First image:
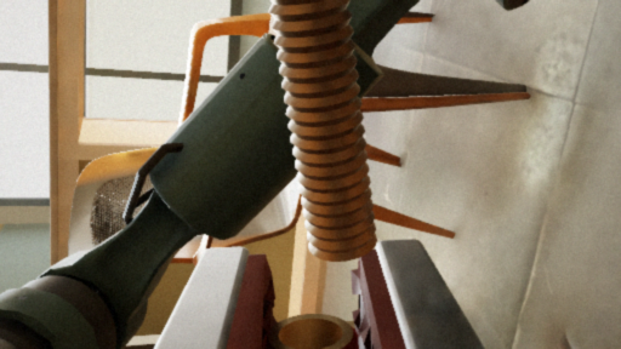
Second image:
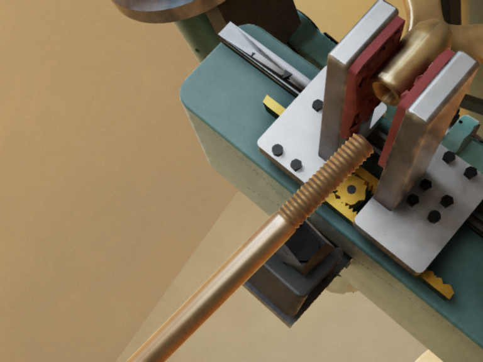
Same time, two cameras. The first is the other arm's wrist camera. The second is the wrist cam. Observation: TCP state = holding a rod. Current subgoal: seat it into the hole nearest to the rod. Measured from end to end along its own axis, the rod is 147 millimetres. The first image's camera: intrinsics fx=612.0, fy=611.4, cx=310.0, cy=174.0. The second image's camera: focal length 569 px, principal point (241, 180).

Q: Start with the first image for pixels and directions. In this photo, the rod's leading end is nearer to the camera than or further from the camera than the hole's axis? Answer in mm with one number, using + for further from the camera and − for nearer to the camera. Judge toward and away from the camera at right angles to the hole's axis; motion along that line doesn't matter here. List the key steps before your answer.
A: The first image: leading end at (343, 249), hole at (310, 333)
The second image: leading end at (365, 140), hole at (384, 92)
Let g be the gap along the axis, d the offset away from the first image's camera, and s the offset to the right in the first image
s ≈ 3.5 mm
In the first image it looks 7.4 mm out along the axis: 0.88 g + 0.47 d - 0.01 s = 7.4
In the second image it looks 10.6 mm out along the axis: 0.91 g - 0.41 d - 0.08 s = 10.6
Solving: g = 10.4 mm, d = -3.6 mm
=> -3.6
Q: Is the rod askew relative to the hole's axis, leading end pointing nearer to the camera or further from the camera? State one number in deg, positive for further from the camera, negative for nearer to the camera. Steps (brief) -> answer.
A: If it were straight, the rod would be seen about 69° from end-on
It's seen about 57° from end-on
Its back end leans 69 - 57 = 12° nearer to the camera, so its leading end points further from the camera
=> 12
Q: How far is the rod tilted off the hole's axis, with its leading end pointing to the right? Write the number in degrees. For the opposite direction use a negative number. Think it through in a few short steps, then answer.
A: Leading end at (343, 249)
10 mm back along its center line: (329, 151)
If it were straight, that would be at (340, 143)
The difference has a component of 11.3 px to the left
At about 11.49 px/mm, that's 11.3 / 11.49 = 1.0 mm
Its back end leans asin(1.0 / 10) = 6° that way, so its leading end points to the right
=> 6
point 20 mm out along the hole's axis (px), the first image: (301, 141)
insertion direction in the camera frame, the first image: [0.04, 0.97, 0.24]
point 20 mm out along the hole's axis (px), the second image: (327, 156)
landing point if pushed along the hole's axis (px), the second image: (394, 108)
